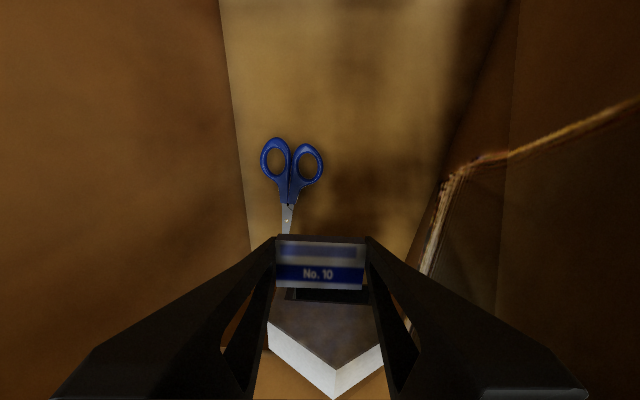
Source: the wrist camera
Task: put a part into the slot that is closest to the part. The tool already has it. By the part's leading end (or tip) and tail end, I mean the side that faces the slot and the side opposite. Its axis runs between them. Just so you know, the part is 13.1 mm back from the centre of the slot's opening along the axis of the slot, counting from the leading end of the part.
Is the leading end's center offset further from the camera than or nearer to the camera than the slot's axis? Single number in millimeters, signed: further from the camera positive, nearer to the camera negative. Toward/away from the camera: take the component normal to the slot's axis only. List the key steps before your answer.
Leading end at (318, 282), slot at (333, 292)
Gap along the axis ≈ 13.1 mm
Pushed straight in, it lands at (318, 299)
Its miss has a component of 8.3 px nearer to the camera
Scale that way ≈ 1.27 px/mm
Offset = 8.3 / 1.27 = 6.5 mm
Final answer: -6.5
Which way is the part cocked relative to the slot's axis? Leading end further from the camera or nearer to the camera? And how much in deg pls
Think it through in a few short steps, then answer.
Leading end at (318, 282)
20 mm back along its center line: (320, 250)
If it were straight, that would be at (320, 254)
The difference has a component of 5.0 px further from the camera
At about 1.05 px/mm, that's 5.0 / 1.05 = 4.8 mm
Its tail end leans asin(4.8 / 20) = 14° that way, so its leading end points nearer to the camera
Final answer: Nearer, 14 deg
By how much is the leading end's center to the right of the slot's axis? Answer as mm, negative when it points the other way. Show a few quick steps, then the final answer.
Leading end at (318, 282), slot at (333, 292)
Gap along the axis ≈ 13.1 mm
Pushed straight in, it lands at (318, 299)
Its miss has a component of 14.6 px to the left
Scale that way ≈ 1.57 px/mm
Offset = 14.6 / 1.57 = 9.3 mm
Final answer: -9.3
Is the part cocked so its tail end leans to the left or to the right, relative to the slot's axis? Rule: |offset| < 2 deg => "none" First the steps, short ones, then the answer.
Leading end at (318, 282)
20 mm back along its center line: (320, 250)
If it were straight, that would be at (320, 254)
The difference has a component of 0.4 px to the left
At about 1.73 px/mm, that's 0.4 / 1.73 = 0.2 mm
Its tail end leans asin(0.2 / 20) = 1° that way, so its leading end points to the right
Final answer: none
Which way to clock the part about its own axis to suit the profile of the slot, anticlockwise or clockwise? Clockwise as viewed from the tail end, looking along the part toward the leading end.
Clockwise
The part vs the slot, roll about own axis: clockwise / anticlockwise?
Anticlockwise
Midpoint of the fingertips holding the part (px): (320, 244)
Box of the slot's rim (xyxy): [292, 281, 375, 304]
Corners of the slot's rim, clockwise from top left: (295, 281), (370, 286), (375, 304), (292, 299)
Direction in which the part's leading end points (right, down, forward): [-0.05, 0.99, 0.11]
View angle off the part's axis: 60 deg
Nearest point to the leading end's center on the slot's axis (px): (334, 276)
